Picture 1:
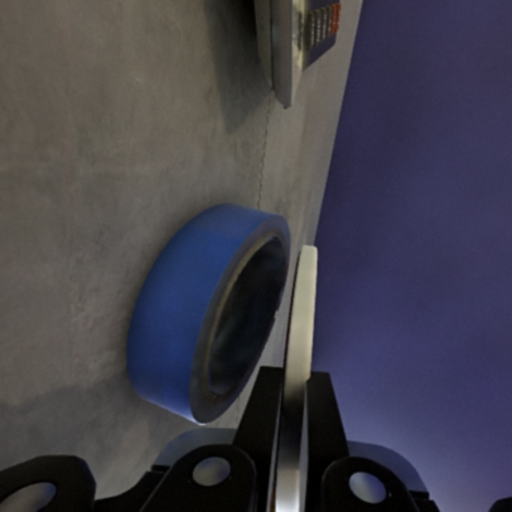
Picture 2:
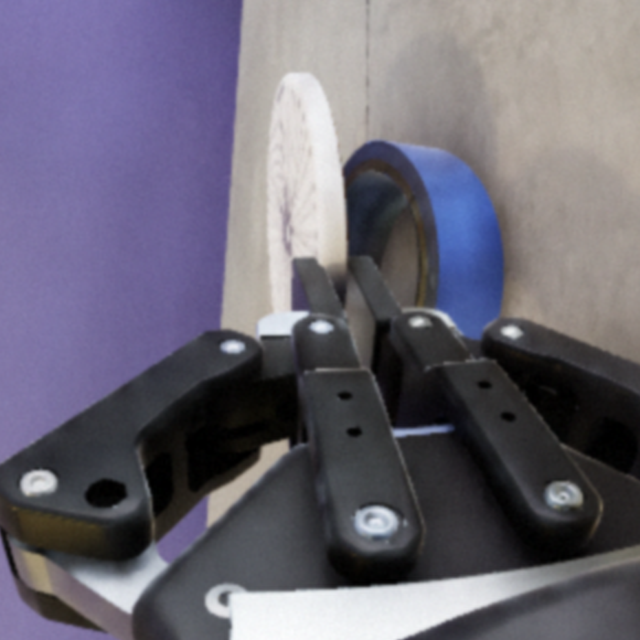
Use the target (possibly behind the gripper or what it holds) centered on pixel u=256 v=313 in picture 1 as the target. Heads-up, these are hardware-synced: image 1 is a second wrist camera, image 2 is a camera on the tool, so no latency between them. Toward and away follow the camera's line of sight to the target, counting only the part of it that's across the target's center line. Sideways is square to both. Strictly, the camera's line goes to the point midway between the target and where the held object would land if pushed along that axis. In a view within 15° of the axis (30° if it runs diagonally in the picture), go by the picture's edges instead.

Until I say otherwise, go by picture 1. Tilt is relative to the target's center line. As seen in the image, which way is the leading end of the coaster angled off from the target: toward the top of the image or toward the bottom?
bottom
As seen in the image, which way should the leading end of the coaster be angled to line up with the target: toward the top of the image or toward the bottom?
top
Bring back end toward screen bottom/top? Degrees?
Toward screen bottom, 13°
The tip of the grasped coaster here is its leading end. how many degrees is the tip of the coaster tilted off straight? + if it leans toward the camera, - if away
+5°
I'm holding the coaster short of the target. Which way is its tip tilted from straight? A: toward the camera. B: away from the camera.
A
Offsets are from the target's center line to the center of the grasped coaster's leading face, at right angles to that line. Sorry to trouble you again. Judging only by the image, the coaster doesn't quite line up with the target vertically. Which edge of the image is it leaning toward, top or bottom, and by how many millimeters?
Bottom, 13 mm
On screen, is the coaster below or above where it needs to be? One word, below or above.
below
